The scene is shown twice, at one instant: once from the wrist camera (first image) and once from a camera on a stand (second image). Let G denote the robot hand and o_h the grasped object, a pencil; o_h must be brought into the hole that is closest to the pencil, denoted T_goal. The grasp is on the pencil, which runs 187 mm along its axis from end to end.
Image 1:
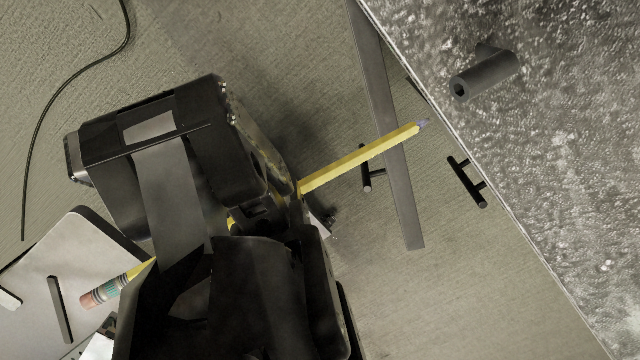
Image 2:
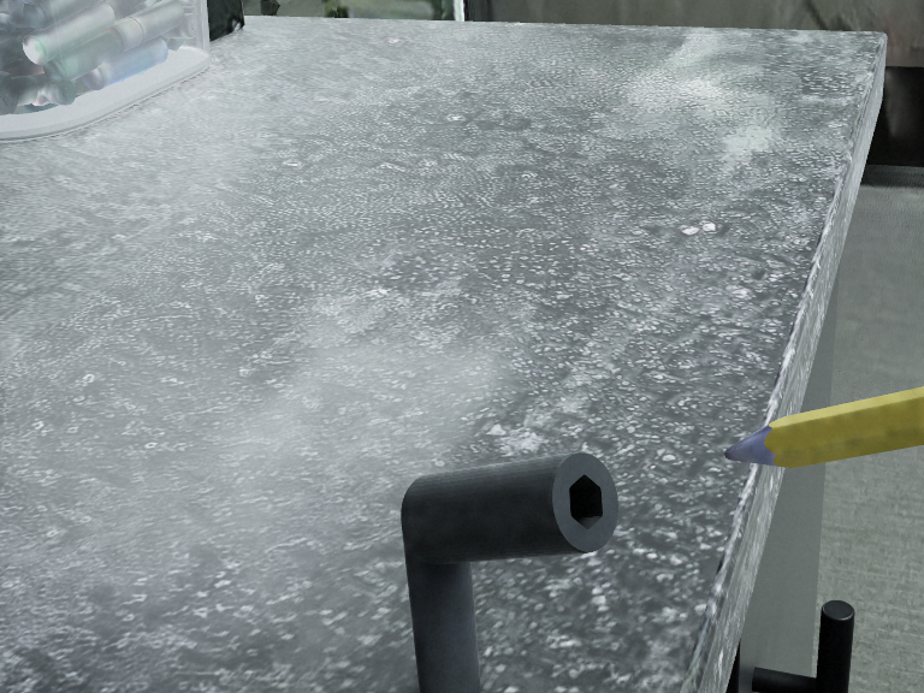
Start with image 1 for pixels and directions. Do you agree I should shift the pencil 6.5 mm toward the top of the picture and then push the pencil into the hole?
Not yet. Swing the pencil's back end 6° to the far side, pivoting on its leading end. Then make that move, and slide it straight in.
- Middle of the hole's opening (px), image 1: [458, 89]
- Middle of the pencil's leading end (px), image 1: [428, 119]
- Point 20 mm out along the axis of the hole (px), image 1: [431, 105]
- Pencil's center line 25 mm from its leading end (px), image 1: [393, 138]
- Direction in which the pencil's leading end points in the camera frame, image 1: [0.85, -0.45, 0.28]
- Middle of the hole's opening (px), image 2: [586, 501]
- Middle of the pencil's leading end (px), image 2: [727, 454]
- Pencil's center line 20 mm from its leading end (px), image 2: [835, 433]
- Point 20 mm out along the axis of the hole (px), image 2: [684, 491]
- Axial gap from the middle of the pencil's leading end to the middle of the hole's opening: 25.5 mm
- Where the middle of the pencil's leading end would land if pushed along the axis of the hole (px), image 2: [599, 471]
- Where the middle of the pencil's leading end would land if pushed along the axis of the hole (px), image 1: [464, 99]

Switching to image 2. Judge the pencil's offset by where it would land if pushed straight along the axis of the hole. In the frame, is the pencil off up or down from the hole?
up

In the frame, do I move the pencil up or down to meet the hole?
down
